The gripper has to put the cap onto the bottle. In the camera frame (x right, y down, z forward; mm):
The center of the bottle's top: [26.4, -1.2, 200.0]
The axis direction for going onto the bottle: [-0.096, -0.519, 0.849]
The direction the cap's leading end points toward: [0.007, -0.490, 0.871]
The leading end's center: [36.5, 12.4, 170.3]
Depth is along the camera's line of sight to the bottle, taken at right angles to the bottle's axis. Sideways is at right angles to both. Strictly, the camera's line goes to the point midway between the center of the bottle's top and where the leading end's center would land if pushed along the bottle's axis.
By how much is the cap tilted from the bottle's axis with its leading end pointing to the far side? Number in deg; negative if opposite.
4

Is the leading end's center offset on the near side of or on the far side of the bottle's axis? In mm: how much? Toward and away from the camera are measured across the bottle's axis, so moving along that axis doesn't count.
Near side, 0.6 mm

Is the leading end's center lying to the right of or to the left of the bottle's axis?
Right

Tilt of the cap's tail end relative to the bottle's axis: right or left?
Left
